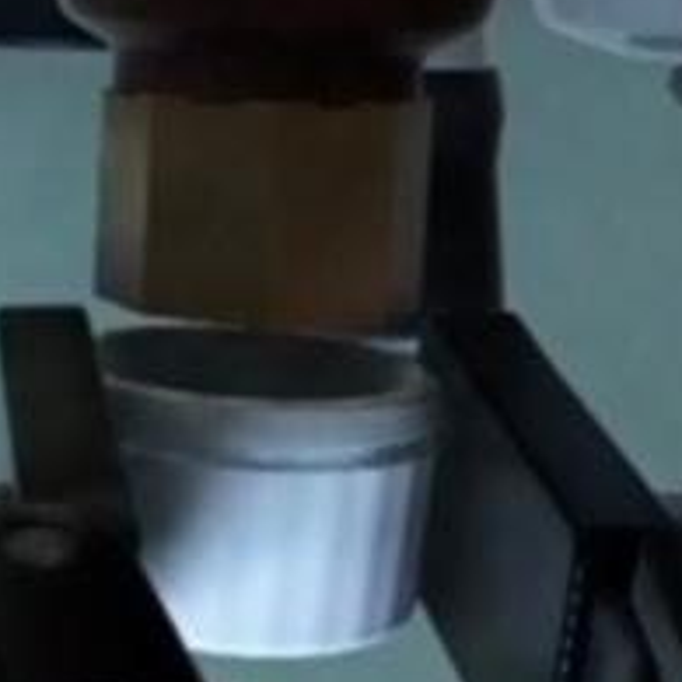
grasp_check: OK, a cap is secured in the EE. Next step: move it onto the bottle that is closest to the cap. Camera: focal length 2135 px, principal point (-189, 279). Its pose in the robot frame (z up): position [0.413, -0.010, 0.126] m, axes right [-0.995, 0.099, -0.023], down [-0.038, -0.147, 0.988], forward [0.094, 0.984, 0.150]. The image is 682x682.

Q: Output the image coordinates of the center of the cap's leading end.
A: (247, 361)
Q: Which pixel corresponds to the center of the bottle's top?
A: (254, 302)
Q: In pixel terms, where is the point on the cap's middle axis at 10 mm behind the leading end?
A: (239, 486)
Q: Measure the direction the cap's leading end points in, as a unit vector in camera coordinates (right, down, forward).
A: [0.02, -0.98, -0.18]
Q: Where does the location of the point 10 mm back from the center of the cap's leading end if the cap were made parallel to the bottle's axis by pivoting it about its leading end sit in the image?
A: (240, 487)
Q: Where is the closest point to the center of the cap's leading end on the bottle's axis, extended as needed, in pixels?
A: (251, 358)
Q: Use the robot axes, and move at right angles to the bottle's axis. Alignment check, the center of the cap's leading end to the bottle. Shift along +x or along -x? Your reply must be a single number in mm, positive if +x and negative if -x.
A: -0.5
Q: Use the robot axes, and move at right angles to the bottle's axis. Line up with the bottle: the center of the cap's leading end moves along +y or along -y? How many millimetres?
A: 1.5 mm +y
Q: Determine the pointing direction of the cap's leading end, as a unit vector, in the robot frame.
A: [0.00, -0.03, -1.00]
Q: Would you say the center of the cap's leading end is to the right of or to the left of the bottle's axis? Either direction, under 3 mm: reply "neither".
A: neither
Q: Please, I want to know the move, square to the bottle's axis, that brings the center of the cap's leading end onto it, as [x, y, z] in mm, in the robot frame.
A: [-0.5, 1.5, 0.0]
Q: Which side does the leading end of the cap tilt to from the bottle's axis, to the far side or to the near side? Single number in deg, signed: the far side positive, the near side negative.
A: -1
